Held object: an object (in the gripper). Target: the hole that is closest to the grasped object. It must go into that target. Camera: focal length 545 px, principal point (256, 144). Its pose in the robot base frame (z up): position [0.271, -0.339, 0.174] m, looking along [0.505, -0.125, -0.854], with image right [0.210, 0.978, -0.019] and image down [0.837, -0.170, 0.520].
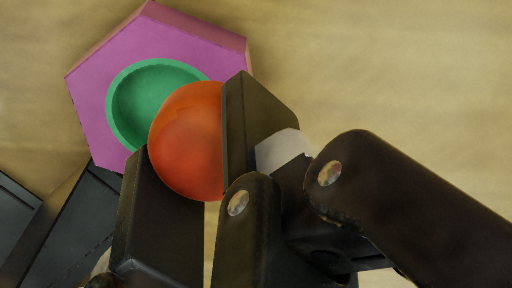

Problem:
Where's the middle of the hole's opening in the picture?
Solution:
(165, 114)
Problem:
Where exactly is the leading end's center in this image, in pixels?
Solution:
(212, 131)
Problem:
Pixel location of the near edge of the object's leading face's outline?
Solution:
(227, 82)
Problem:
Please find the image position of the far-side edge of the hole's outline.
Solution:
(154, 156)
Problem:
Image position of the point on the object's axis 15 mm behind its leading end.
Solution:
(202, 161)
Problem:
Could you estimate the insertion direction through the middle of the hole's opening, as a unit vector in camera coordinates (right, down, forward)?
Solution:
[0.02, -0.52, 0.85]
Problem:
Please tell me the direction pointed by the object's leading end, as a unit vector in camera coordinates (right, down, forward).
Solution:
[0.09, -0.50, 0.86]
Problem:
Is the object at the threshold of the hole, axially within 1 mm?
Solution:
No
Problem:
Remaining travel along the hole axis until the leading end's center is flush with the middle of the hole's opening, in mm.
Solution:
34.8 mm
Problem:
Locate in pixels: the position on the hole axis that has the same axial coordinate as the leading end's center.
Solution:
(144, 173)
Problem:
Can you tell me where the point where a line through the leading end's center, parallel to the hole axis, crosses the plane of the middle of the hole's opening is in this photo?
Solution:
(222, 76)
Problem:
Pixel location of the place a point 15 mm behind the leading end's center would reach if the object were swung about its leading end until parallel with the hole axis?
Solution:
(207, 162)
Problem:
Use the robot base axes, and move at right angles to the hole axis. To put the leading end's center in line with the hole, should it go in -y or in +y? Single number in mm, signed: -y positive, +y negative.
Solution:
21.8
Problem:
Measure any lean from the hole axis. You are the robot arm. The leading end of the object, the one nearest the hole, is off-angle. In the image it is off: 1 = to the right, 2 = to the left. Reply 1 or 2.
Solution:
1
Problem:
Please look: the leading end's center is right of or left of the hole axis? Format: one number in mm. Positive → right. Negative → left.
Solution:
14.6
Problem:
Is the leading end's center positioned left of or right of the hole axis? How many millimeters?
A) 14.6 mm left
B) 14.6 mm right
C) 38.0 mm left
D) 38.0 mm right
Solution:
B
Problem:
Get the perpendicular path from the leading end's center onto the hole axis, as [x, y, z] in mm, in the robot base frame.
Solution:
[9.3, -21.8, 0.0]
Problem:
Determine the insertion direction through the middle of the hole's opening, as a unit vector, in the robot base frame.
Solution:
[0.00, 0.00, -1.00]
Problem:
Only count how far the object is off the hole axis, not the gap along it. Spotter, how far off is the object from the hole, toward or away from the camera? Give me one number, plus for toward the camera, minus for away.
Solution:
+18.7 mm
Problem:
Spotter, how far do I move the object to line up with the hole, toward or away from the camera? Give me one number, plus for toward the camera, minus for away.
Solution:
-18.7 mm
